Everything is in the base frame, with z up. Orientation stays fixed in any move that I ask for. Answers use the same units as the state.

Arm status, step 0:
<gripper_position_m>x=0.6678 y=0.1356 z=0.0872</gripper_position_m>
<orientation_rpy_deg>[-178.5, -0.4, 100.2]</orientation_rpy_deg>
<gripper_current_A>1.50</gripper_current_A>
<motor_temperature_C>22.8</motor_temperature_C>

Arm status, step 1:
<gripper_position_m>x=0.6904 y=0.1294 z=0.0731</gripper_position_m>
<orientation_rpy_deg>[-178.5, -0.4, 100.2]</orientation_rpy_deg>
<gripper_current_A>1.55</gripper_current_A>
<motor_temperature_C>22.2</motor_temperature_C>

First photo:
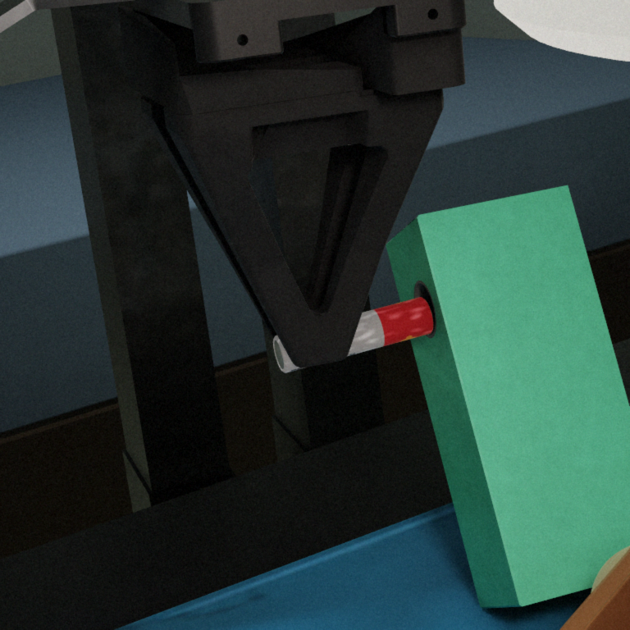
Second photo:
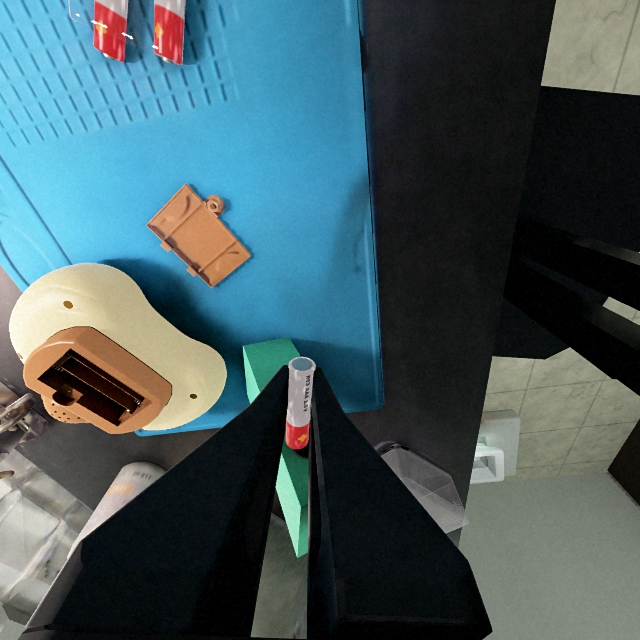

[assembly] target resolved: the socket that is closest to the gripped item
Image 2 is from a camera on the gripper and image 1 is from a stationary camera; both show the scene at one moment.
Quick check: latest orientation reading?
[-178.5, -0.4, 100.2]
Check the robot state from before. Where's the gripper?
x=0.6904 y=0.1294 z=0.0731
